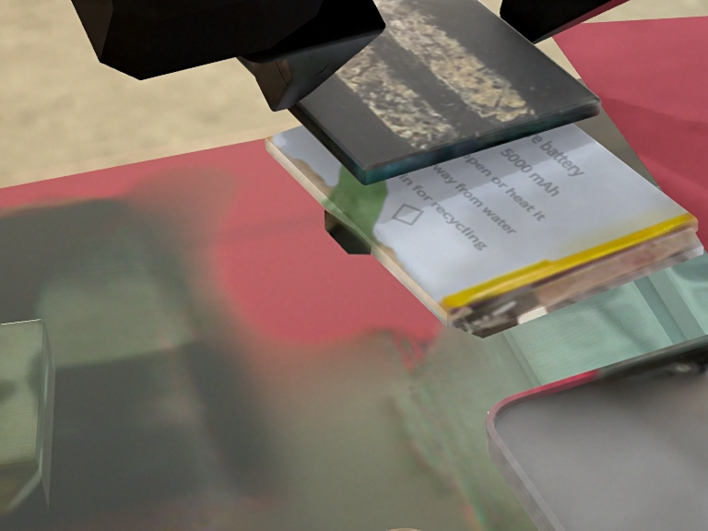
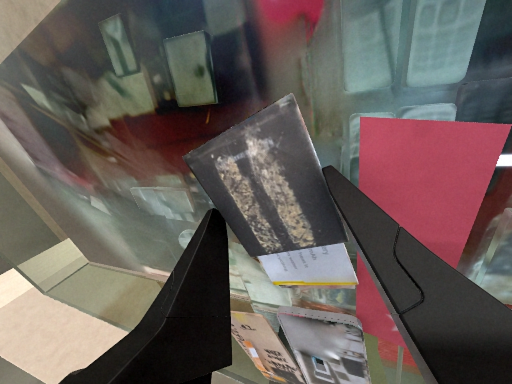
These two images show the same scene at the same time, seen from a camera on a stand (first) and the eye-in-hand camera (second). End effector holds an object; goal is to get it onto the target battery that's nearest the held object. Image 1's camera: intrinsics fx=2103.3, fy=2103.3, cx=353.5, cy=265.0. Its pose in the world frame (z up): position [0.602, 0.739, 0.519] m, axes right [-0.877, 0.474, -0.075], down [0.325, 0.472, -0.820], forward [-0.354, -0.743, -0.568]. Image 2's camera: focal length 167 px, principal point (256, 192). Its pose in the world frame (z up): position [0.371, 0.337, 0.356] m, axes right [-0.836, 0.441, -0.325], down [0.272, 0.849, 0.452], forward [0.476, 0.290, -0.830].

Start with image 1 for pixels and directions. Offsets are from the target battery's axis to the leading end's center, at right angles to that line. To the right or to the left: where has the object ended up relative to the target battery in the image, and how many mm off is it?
To the left, 15 mm
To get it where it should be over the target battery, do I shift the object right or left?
right
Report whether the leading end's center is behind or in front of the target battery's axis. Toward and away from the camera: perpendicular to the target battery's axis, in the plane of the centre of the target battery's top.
Behind
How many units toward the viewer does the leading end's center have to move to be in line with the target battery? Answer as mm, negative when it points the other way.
35
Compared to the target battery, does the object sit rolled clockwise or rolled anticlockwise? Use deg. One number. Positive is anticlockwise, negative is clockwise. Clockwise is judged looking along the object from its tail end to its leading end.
0
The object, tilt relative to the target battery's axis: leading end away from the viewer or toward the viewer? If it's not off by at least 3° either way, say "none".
none
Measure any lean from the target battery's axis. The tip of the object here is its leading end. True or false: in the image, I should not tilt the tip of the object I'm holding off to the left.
True
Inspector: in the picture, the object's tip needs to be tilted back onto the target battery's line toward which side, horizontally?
Right
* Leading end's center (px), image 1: (399, 72)
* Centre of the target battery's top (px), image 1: (471, 173)
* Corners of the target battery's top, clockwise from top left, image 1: (259, 135), (491, 56), (702, 216), (446, 315)
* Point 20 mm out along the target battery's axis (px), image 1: (467, 93)
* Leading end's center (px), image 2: (266, 195)
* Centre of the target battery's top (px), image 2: (289, 241)
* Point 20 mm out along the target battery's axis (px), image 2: (283, 267)
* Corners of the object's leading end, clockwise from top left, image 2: (185, 154), (292, 90), (348, 236), (252, 253)
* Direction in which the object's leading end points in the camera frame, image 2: [0.25, -0.48, 0.84]
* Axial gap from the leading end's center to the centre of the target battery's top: 7 mm
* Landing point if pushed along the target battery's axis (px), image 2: (269, 190)
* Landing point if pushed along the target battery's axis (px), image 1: (401, 97)
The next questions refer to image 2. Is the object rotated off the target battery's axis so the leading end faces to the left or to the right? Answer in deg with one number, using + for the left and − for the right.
5
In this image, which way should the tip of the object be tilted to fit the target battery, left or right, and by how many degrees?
Right, 5 degrees
